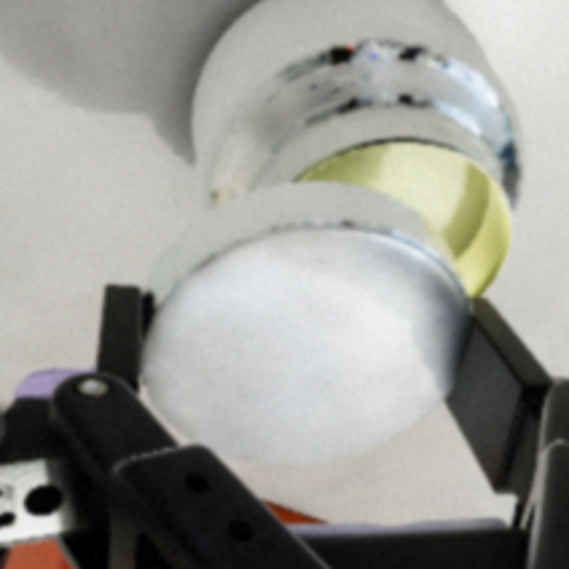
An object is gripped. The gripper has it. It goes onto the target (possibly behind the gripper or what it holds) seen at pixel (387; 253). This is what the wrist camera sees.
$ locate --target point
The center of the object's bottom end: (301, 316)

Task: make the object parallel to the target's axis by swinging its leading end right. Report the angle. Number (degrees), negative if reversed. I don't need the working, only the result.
1
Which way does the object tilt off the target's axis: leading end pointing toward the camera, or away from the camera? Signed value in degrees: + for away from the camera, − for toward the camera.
1
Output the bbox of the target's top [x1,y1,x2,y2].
[254, 142, 512, 347]
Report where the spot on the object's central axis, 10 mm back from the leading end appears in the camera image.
(308, 352)
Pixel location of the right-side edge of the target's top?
(514, 223)
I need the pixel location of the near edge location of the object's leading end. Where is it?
(265, 186)
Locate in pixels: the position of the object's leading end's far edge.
(329, 418)
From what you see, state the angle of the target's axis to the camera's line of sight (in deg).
41°
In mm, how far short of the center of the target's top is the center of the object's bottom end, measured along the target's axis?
18.9 mm
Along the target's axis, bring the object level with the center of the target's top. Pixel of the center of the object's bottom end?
(292, 255)
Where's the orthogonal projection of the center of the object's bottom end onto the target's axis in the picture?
(404, 313)
